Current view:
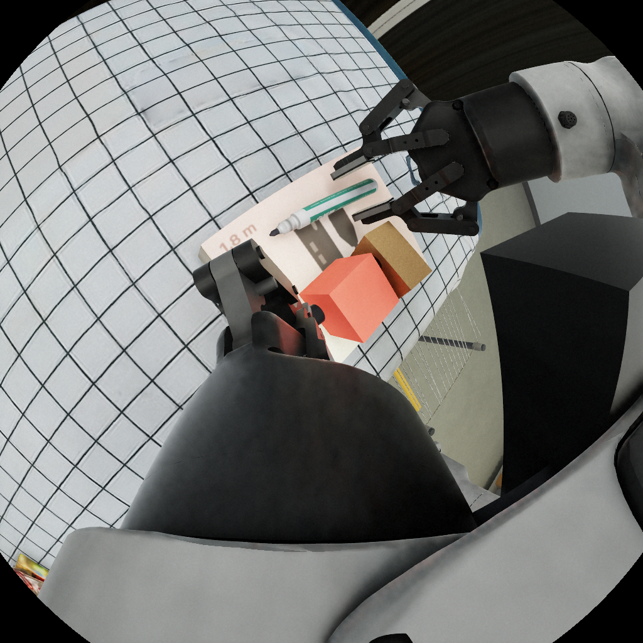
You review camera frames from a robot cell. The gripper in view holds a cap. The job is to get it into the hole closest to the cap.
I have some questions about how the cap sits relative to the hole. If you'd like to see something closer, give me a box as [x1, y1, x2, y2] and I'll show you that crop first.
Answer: [280, 230, 400, 350]
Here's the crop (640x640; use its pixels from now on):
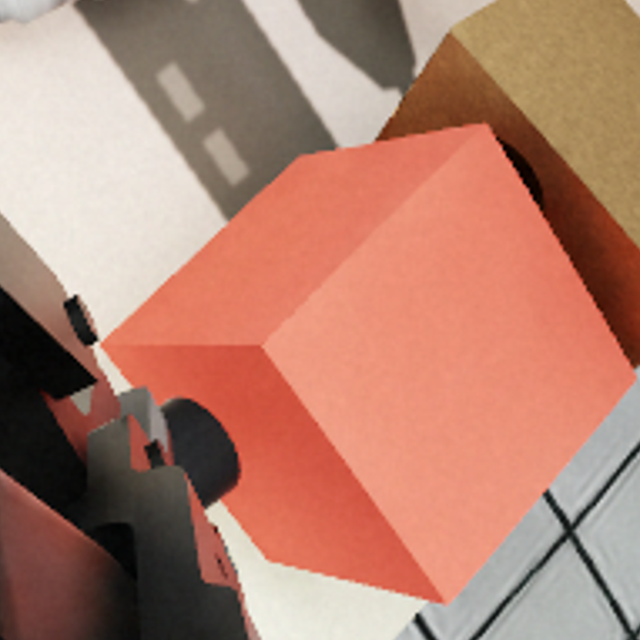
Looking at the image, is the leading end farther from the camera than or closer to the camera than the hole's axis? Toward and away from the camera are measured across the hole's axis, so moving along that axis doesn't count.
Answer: Farther
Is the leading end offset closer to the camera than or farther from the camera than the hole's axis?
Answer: Farther
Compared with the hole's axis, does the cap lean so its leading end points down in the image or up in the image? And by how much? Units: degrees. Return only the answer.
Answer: Down, 1°
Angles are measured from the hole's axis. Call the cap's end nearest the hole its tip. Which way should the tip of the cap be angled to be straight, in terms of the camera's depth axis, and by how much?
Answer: Toward the camera, 9°
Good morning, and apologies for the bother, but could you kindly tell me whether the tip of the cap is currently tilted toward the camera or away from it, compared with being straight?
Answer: Away
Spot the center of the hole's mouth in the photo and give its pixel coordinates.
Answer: (501, 184)
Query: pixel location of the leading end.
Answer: (201, 444)
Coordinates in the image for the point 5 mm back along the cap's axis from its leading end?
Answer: (176, 462)
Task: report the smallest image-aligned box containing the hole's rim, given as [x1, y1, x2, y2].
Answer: [460, 135, 544, 232]
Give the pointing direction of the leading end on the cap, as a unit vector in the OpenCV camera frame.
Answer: [0.69, -0.52, 0.51]
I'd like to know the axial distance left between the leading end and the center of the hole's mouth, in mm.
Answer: 64 mm
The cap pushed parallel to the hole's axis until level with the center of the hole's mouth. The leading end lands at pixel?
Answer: (498, 224)
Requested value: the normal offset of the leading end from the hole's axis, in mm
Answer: 8 mm
